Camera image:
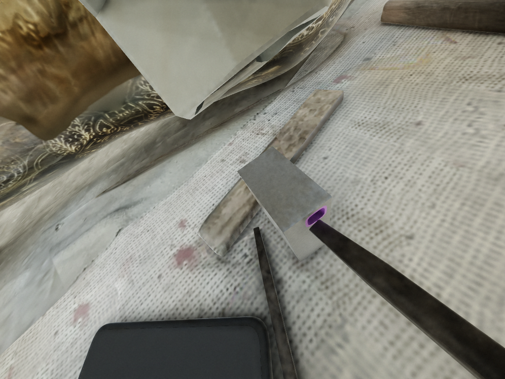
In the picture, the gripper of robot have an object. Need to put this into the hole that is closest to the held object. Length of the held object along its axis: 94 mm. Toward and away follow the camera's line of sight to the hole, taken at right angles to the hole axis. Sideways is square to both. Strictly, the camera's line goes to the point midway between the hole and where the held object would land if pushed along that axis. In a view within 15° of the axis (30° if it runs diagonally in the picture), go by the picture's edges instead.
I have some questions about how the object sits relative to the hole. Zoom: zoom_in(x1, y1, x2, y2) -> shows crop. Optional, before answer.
zoom_in(270, 190, 400, 320)
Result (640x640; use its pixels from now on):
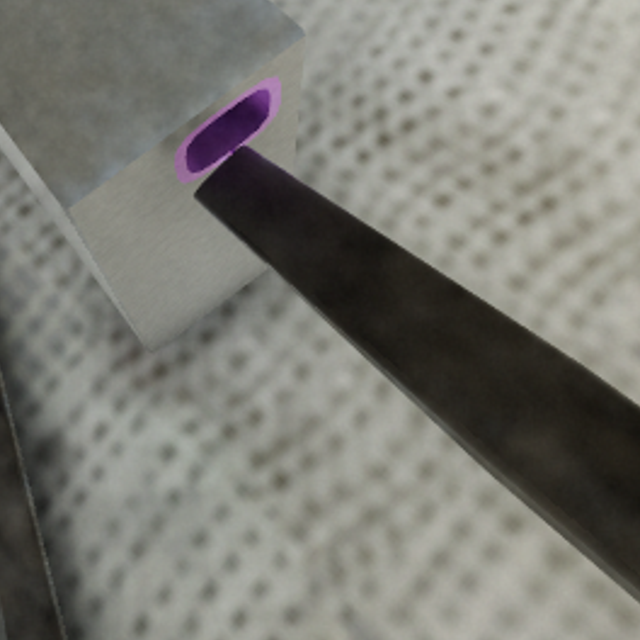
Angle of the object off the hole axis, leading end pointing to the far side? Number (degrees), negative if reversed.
3
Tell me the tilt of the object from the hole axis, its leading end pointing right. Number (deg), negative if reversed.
-9
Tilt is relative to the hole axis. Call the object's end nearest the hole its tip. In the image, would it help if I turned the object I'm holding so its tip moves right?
Yes
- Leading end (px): (219, 171)
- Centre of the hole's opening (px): (228, 132)
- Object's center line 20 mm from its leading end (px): (441, 346)
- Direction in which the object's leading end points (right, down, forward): [-0.56, -0.49, 0.67]
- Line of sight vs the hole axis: 72°
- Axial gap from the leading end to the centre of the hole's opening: 3 mm
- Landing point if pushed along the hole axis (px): (199, 149)
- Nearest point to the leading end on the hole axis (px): (249, 153)
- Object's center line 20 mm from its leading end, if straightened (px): (410, 376)
